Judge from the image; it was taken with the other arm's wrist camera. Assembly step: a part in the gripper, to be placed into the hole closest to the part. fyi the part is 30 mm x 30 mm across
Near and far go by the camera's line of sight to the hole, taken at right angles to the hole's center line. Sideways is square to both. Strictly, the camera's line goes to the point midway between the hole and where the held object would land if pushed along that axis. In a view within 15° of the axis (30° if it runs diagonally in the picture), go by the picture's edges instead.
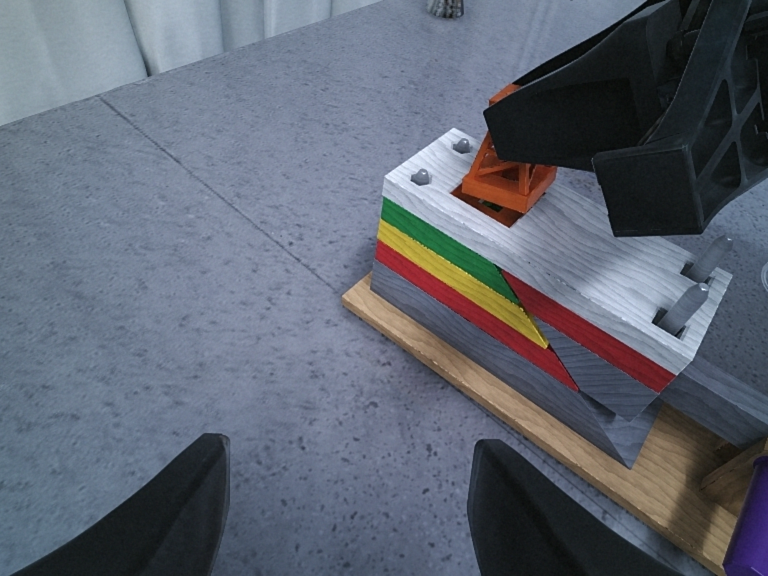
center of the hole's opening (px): x=496, y=192
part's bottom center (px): x=508, y=187
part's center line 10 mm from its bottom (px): x=510, y=166
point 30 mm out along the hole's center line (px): x=517, y=134
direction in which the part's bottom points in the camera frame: [0.06, 0.72, 0.69]
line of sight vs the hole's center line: 53°
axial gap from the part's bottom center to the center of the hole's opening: 4.6 mm
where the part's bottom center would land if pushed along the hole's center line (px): x=505, y=195
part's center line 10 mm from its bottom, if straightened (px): x=515, y=168

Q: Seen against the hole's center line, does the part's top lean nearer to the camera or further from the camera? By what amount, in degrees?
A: 2° further

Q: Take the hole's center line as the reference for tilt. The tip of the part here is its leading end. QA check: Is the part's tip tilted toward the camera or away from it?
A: The tip is tilted 2° toward the camera.

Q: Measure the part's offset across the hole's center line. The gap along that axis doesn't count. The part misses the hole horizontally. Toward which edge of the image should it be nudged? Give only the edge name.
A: left

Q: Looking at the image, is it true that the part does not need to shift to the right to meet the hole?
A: Yes
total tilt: 12°
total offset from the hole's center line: 4.0 mm
